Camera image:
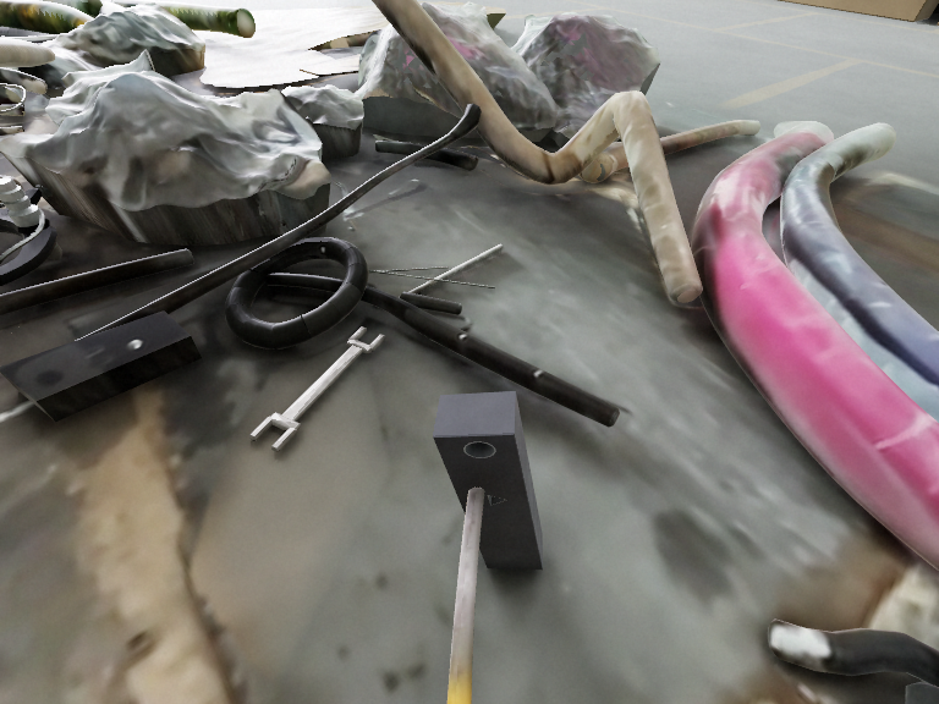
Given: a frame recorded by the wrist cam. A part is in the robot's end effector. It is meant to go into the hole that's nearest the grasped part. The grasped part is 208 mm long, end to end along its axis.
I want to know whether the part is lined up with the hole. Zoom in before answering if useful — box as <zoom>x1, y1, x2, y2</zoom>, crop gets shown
<zoom>400, 410, 560, 570</zoom>
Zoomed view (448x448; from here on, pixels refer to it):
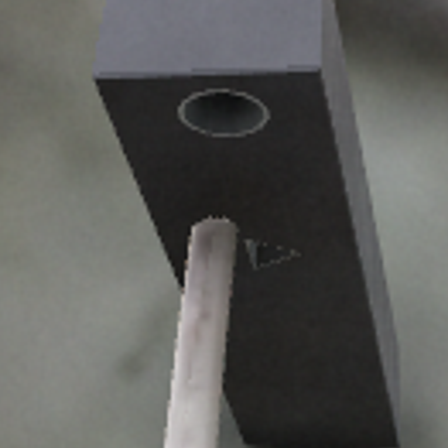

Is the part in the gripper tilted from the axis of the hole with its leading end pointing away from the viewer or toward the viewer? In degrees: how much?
2.6° toward

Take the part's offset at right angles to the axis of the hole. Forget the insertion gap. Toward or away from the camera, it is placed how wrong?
Too far away from the camera

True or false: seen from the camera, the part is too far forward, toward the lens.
False

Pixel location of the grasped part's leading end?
(215, 222)

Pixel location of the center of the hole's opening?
(223, 113)

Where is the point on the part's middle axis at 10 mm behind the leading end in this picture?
(206, 311)

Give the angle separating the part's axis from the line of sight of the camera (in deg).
63.6

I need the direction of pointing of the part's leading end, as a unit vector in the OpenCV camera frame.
[0.10, -0.73, 0.68]

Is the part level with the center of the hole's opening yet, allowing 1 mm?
no

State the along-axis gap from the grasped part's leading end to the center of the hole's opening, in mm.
7.5

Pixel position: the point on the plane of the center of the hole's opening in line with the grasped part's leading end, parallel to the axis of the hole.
(221, 161)

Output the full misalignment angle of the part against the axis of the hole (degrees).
2.6
